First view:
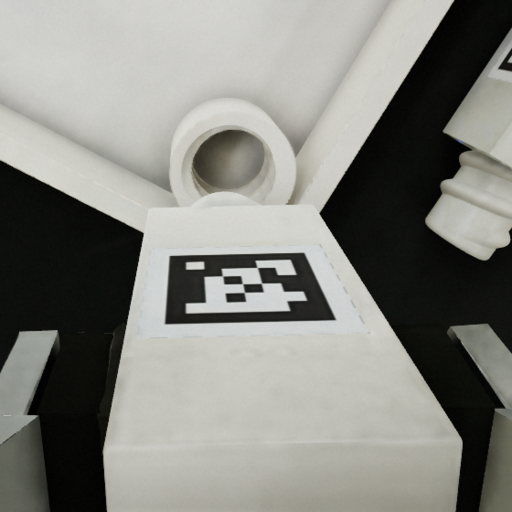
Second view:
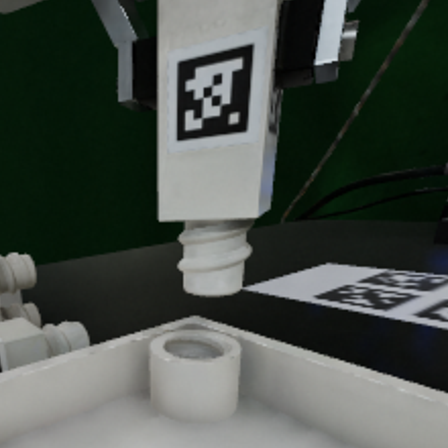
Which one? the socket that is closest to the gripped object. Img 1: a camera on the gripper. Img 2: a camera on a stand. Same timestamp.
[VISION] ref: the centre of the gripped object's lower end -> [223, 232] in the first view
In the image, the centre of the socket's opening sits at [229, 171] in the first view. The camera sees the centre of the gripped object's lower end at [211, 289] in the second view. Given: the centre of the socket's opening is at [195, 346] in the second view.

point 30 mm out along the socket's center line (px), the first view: [240, 209]
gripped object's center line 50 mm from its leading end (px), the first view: [243, 354]
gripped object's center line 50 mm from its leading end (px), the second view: [219, 133]
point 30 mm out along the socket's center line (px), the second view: [197, 263]
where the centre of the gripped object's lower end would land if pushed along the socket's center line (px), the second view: [209, 338]
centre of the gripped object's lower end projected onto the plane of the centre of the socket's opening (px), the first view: [218, 205]
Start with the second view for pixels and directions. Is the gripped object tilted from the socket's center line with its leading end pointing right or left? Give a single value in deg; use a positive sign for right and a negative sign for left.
0
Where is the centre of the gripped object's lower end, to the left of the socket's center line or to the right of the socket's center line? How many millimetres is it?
right, 5.0 mm
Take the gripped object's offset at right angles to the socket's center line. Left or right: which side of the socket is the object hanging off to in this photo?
right
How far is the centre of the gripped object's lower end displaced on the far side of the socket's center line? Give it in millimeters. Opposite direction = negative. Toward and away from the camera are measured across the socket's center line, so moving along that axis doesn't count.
8.2
